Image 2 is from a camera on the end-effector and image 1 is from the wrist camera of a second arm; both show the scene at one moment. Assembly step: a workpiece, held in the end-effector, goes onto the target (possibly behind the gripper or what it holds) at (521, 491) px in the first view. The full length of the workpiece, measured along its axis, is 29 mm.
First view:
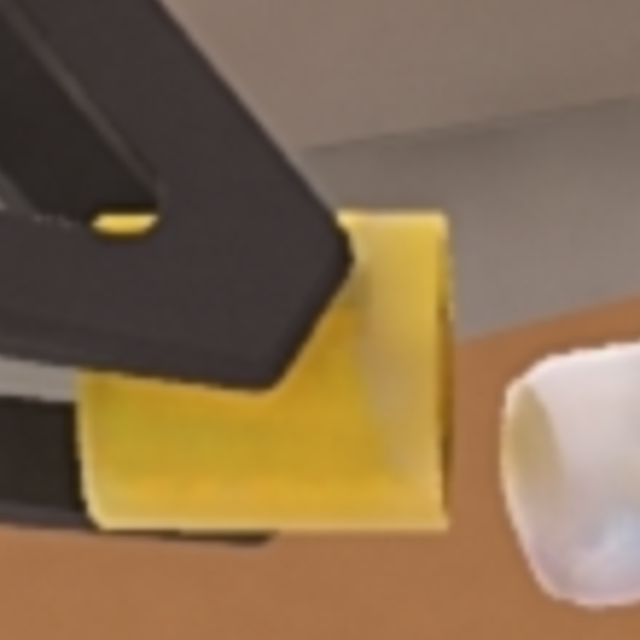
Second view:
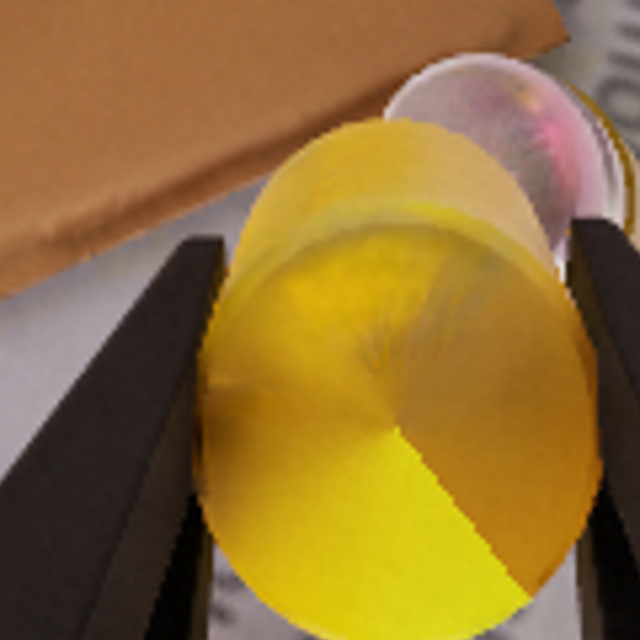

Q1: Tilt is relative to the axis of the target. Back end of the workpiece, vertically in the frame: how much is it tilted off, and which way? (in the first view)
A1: 10°, up
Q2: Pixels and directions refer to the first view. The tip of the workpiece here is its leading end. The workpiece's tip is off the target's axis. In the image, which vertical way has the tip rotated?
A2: Down
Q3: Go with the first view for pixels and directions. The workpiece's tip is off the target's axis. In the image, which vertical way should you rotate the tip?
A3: Up
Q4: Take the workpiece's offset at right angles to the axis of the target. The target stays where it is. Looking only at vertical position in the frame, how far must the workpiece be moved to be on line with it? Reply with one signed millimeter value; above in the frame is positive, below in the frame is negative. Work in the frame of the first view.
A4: -10.6 mm
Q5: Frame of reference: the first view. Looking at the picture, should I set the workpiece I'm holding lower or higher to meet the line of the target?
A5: lower
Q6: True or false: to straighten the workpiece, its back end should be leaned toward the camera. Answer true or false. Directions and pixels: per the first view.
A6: true
